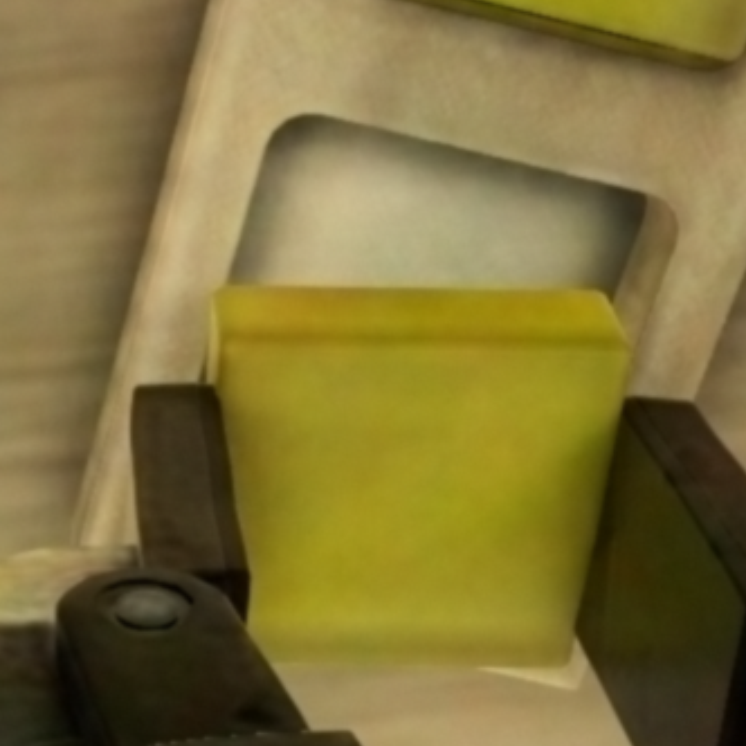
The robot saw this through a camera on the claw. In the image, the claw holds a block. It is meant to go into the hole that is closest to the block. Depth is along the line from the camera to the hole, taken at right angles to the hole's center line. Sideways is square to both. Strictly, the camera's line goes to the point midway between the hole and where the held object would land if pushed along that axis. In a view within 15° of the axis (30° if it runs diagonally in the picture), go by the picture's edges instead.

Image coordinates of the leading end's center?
[387, 448]

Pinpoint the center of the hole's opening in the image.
[419, 352]

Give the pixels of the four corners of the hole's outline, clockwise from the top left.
[275, 102], [691, 203], [550, 580], [166, 491]

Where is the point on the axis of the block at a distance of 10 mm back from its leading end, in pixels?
[403, 510]

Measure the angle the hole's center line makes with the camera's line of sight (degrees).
20 degrees

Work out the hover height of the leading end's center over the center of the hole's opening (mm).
20.2 mm

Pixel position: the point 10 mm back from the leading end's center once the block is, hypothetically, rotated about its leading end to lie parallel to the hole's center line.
[402, 491]

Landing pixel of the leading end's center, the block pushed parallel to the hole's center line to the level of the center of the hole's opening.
[362, 375]

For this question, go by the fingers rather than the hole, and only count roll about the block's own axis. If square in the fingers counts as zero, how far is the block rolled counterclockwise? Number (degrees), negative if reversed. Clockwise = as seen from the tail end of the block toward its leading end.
+1

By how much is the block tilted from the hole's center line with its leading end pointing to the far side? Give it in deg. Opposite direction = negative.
-10

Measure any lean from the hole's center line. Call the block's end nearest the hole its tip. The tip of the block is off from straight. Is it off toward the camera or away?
toward

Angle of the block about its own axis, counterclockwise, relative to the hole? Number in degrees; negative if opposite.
+12

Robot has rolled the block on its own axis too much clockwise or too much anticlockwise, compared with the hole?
anticlockwise

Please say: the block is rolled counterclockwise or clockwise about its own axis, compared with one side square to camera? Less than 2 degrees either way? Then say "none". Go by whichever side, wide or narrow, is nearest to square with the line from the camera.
clockwise

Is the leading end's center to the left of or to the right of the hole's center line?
left
